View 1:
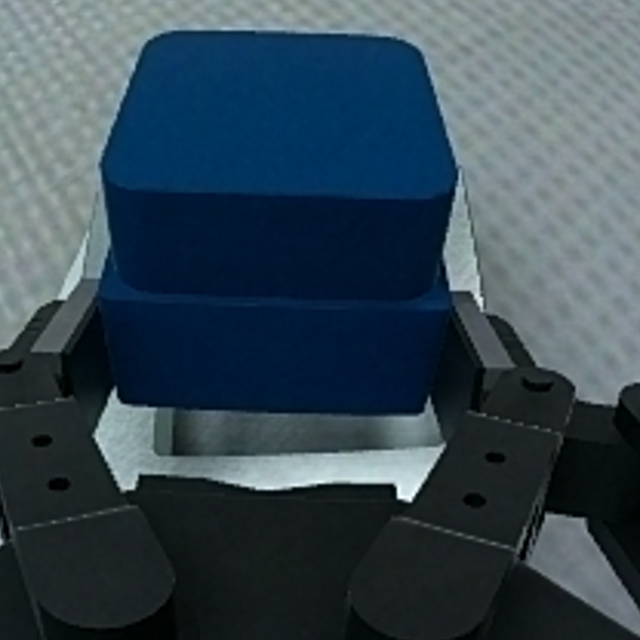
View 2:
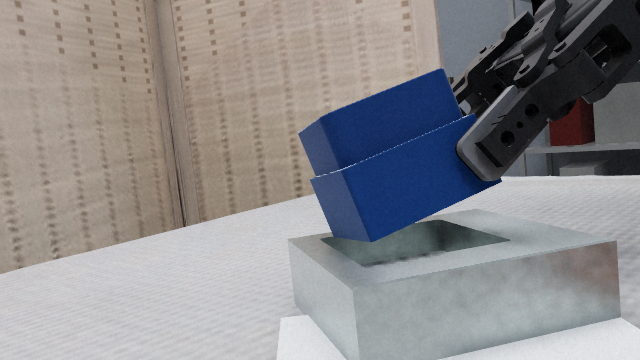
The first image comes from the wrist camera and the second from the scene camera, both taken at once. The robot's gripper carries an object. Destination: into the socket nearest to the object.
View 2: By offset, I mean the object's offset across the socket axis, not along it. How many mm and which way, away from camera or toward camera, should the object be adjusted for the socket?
3 mm away from the camera.
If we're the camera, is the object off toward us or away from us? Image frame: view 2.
toward us
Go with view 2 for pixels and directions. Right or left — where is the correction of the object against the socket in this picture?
Left
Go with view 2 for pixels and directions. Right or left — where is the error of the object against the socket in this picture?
Right
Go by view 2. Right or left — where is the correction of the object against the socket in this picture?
Left
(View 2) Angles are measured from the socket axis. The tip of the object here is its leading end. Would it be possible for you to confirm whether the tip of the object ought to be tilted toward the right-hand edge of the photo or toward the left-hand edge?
It ought to be tilted toward the left-hand edge.
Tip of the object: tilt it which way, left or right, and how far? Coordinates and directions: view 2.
17.0° to the left
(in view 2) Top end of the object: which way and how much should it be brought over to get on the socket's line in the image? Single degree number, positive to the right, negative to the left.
17.0°
